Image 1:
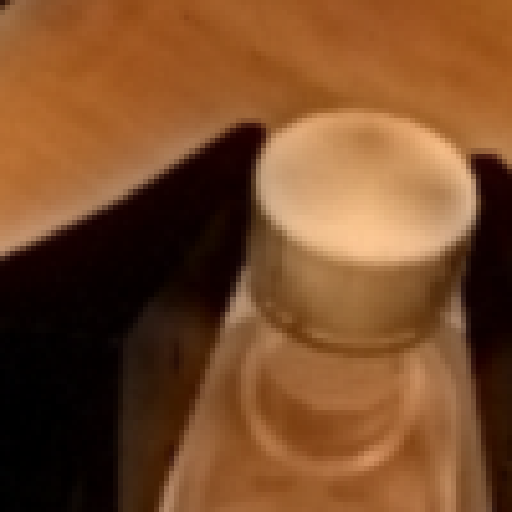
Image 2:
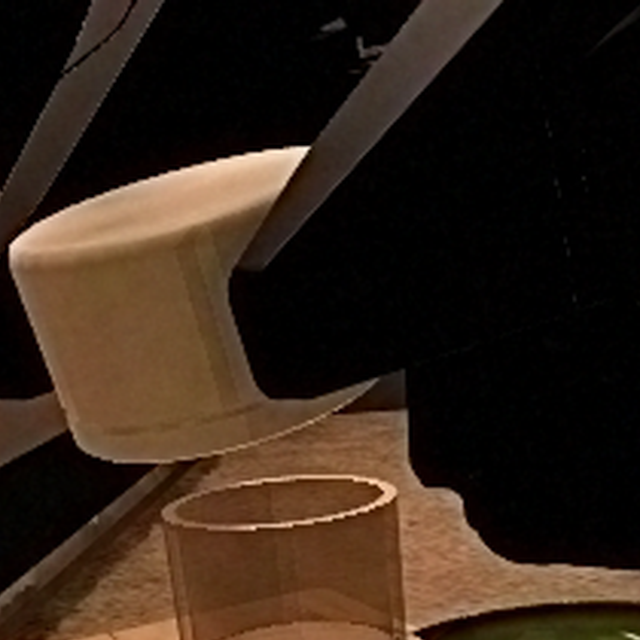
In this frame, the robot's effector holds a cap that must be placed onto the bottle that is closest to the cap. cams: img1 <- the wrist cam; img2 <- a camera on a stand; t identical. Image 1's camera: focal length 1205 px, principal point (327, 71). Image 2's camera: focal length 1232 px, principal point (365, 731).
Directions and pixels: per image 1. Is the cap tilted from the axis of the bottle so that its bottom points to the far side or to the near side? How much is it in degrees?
Near side, 14.3°

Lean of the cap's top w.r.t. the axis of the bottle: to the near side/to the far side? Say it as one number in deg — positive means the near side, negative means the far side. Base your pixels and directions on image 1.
-14.3

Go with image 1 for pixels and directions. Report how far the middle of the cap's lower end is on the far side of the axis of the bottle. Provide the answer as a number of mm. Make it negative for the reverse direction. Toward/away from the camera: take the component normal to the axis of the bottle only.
4.6
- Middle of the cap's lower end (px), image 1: (351, 273)
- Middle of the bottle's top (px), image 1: (338, 335)
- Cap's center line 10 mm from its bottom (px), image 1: (359, 225)
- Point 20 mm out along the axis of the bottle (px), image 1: (348, 271)
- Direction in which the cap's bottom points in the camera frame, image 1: [-0.10, 0.79, 0.60]
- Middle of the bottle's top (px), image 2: (279, 499)
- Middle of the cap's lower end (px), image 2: (233, 394)
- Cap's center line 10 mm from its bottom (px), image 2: (203, 294)
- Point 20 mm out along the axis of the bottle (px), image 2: (257, 299)
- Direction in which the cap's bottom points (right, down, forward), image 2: [0.23, 0.81, 0.54]
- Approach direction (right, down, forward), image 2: [0.08, 0.92, 0.38]
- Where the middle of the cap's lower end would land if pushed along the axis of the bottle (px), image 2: (246, 508)
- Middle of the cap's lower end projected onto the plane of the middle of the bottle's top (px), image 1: (344, 309)

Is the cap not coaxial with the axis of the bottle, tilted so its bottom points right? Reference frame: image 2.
Yes
